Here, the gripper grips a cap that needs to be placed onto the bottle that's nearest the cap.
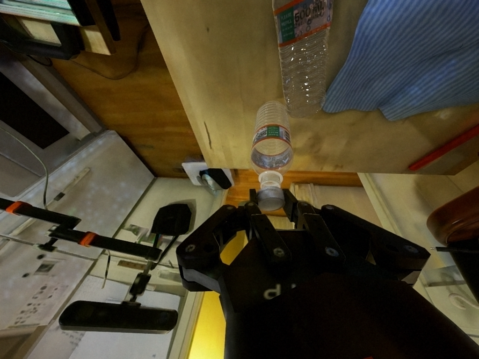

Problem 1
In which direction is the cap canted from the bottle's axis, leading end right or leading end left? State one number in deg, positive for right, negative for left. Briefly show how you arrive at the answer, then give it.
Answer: Leading end at [269, 194]
10 mm back along its center line: [270, 201]
If it were straight, that would be at [269, 201]
The difference has a component of 1.5 px right
At about 0.93 px/mm, that's 1.5 / 0.93 = 1.6 mm
Its back end leans asin(1.6 / 10) = 9° that way, so its leading end points left
Answer: -9
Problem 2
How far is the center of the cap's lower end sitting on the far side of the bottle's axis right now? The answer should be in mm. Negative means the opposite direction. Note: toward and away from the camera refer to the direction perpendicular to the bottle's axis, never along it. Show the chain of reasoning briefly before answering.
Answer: Leading end at [269, 194], bottle at [270, 187]
Gap along the axis ≈ 18.1 mm
Pushed straight on, it lands at [269, 181]
Its miss has a component of 5.6 px toward the camera
Scale that way ≈ 0.49 px/mm
Offset = 5.6 / 0.49 = 11.4 mm
Answer: -11.4
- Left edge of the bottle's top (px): [260, 187]
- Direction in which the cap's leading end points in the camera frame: [0.00, -0.75, 0.66]
